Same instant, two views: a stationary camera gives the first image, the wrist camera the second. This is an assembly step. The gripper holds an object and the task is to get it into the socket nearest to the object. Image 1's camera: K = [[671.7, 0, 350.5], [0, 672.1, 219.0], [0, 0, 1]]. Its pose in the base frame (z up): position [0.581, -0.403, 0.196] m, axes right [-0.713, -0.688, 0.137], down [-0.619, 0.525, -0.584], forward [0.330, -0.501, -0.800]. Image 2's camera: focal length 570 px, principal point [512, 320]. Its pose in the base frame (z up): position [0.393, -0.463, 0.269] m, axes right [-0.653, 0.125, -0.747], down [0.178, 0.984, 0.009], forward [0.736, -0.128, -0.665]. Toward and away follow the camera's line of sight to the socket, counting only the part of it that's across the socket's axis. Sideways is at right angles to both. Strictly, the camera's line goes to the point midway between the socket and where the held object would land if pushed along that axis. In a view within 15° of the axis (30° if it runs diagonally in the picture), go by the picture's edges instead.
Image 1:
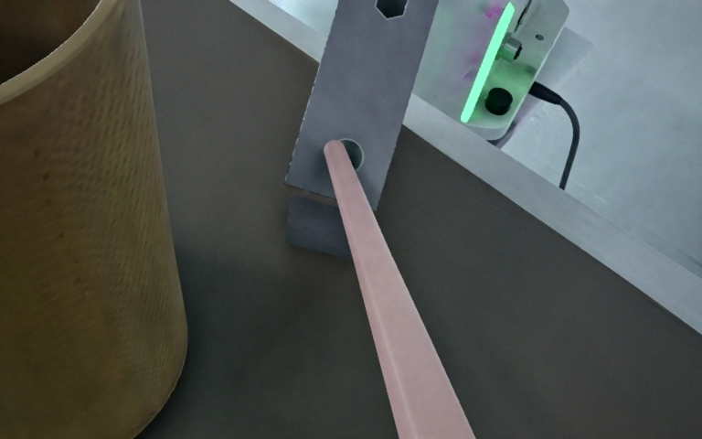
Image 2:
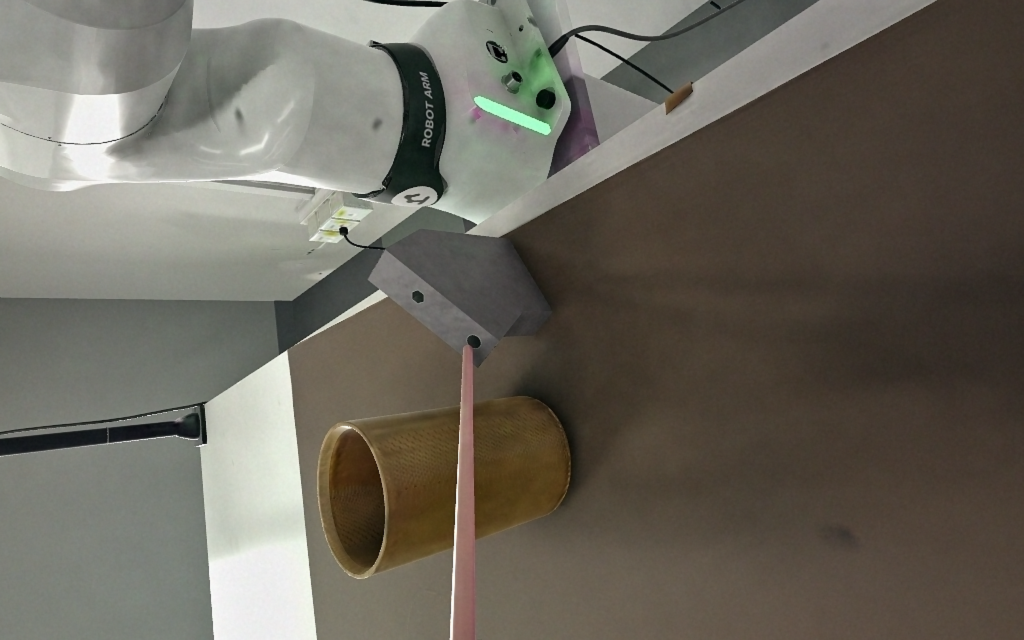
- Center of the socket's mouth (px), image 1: [345, 156]
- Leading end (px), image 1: [333, 148]
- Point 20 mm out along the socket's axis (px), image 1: [349, 146]
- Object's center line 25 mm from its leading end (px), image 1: [344, 179]
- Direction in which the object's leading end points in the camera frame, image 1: [-0.11, -0.36, 0.93]
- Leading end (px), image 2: [467, 347]
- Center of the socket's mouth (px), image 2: [473, 341]
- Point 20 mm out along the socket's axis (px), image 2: [459, 357]
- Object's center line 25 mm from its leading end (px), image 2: [467, 371]
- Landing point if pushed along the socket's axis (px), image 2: [470, 345]
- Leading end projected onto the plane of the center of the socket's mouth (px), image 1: [333, 150]

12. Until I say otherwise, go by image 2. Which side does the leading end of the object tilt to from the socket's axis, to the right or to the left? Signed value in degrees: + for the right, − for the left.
-19.0

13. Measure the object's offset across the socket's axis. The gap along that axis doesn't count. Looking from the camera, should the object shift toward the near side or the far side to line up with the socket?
Near side

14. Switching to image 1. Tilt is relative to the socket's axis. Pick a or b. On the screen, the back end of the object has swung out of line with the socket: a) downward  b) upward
a

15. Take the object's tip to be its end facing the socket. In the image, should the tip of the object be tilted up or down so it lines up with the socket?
down

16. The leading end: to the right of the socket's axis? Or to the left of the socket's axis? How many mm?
3.1 mm left

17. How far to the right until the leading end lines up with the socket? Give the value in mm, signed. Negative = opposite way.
3.1
